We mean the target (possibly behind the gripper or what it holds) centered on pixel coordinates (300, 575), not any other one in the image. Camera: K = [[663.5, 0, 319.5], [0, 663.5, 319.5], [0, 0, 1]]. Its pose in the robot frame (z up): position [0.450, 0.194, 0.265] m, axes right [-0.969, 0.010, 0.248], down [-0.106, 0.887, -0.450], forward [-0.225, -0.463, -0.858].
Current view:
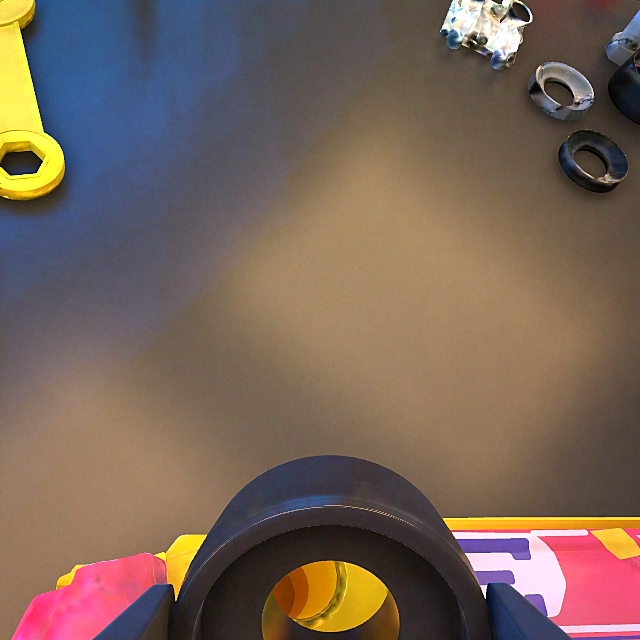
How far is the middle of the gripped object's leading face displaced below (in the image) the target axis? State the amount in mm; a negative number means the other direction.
+2

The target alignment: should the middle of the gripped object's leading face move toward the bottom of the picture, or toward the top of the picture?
Up

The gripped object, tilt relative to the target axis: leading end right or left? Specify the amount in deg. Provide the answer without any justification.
12° right

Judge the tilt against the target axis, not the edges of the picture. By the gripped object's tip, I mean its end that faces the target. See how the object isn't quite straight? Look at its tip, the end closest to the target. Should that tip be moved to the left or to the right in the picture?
Left

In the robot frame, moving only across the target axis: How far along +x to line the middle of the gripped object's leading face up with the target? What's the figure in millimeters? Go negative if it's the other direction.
+1

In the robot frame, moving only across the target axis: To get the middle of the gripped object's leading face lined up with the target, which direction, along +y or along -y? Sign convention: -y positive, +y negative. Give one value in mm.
+2

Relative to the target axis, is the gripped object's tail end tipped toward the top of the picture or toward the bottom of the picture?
Down

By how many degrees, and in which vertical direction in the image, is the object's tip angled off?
36° up

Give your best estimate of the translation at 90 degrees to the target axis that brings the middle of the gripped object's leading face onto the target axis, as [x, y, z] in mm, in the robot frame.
[0.6, -2.1, 0.0]

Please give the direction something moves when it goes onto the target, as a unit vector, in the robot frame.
[0.00, 0.00, -1.00]

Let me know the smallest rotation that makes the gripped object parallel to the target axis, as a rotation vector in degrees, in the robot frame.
[36, -13, 0]
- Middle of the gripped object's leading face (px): [330, 574]
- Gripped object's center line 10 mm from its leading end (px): [330, 606]
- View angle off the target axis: 14°
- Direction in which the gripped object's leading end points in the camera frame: [0.01, -0.14, 0.99]
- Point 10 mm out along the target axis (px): [312, 569]
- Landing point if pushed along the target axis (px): [303, 586]
